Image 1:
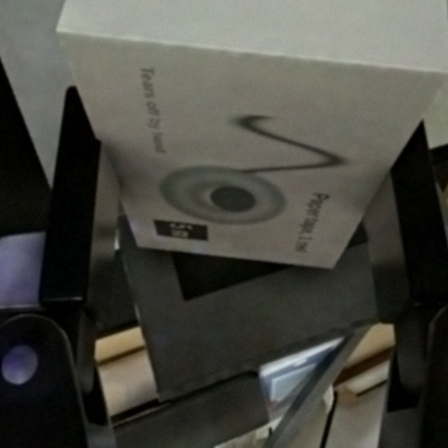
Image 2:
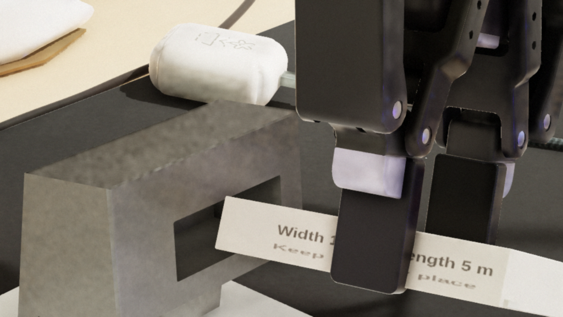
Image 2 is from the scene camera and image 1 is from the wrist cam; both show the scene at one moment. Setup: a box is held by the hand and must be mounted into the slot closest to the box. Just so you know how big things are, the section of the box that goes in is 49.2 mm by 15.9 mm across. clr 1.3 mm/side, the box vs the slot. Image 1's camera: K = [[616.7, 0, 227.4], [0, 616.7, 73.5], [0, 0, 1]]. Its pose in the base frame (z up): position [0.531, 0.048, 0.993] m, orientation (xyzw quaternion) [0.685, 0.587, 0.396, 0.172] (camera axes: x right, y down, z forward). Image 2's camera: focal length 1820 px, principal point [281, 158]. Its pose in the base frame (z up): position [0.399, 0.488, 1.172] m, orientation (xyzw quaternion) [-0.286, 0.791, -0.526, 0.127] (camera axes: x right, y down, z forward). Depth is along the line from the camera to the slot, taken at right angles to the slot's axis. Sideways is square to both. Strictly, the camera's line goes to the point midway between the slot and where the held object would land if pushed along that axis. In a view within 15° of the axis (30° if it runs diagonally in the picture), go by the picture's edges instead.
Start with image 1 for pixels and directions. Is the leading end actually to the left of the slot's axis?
yes

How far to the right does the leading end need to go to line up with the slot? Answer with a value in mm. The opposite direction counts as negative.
8.2

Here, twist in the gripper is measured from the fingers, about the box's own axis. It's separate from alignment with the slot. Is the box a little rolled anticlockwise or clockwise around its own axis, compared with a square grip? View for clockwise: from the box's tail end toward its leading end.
clockwise

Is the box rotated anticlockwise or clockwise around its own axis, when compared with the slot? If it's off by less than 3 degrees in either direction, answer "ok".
clockwise

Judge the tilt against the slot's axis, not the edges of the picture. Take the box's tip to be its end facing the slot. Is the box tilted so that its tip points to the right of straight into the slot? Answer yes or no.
yes
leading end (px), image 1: [237, 227]
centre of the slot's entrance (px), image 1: [268, 236]
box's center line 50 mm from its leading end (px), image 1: [246, 144]
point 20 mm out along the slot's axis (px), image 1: [280, 211]
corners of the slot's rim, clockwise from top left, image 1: [164, 231], [342, 178], [370, 241], [184, 301]
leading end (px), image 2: [263, 231]
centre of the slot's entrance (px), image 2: [230, 226]
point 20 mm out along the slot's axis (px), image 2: [283, 237]
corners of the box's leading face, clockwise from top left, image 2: [224, 195], [308, 215], [298, 264], [214, 248]
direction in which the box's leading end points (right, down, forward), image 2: [-0.84, -0.14, 0.53]
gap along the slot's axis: 6.1 mm
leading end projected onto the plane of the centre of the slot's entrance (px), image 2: [247, 228]
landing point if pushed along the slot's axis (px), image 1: [235, 234]
